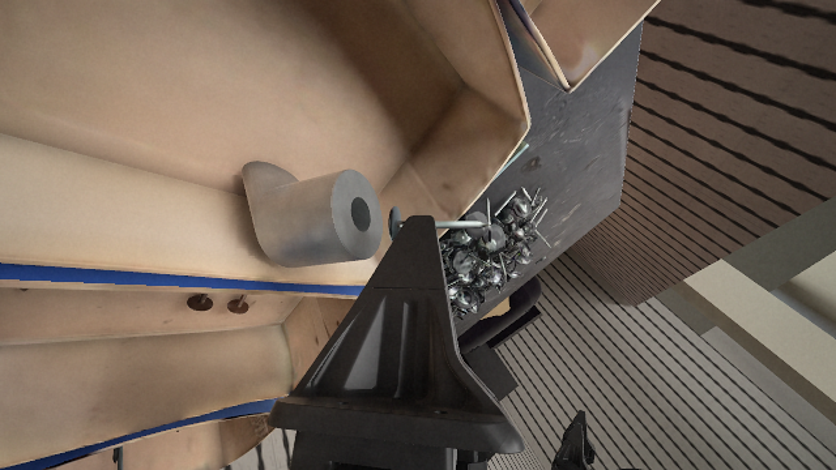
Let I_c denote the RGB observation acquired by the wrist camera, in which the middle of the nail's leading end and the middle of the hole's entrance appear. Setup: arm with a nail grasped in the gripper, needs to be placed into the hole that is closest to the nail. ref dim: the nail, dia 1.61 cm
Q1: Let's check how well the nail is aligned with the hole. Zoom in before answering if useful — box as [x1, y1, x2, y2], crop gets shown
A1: [300, 130, 580, 410]
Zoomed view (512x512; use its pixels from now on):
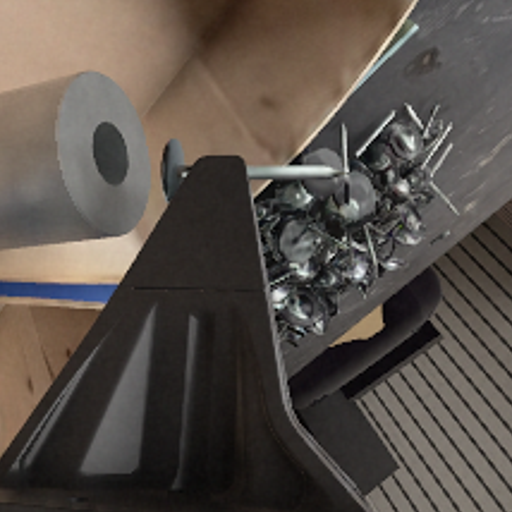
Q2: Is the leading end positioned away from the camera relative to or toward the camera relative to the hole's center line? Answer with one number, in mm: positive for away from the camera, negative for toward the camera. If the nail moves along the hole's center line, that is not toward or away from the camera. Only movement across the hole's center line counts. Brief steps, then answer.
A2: Leading end at [168, 172], hole at [111, 153]
Gap along the axis ≈ 19.4 mm
Pushed straight in, it lands at [98, 183]
Its miss has a component of 18.6 px toward the camera
Scale that way ≈ 2.09 px/mm
Offset = 18.6 / 2.09 = 8.9 mm
Final answer: -8.9
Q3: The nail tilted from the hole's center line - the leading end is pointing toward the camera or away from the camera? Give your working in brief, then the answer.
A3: If it were straight, the nail would be seen about 65° from end-on
It's seen about 73° from end-on
Its rear end leans 73 - 65 = 8° away from the camera, so its leading end points toward the camera
Final answer: Toward
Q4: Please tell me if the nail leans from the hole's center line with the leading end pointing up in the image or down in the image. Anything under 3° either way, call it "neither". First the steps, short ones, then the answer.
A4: Leading end at [168, 172]
30 mm back along its center line: [297, 172]
If it were straight, that would be at [293, 152]
The difference has a component of 21.6 px down in the image
At about 4.55 px/mm, that's 21.6 / 4.55 = 4.7 mm
Its rear end leans asin(4.7 / 30) = 9° that way, so its leading end points up in the image
Final answer: Up
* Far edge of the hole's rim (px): [127, 151]
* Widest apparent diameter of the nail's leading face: 68 px
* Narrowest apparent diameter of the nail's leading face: 20 px
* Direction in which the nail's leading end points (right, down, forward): [-0.98, -0.01, 0.20]
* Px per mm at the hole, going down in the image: 3.8
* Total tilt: 12°
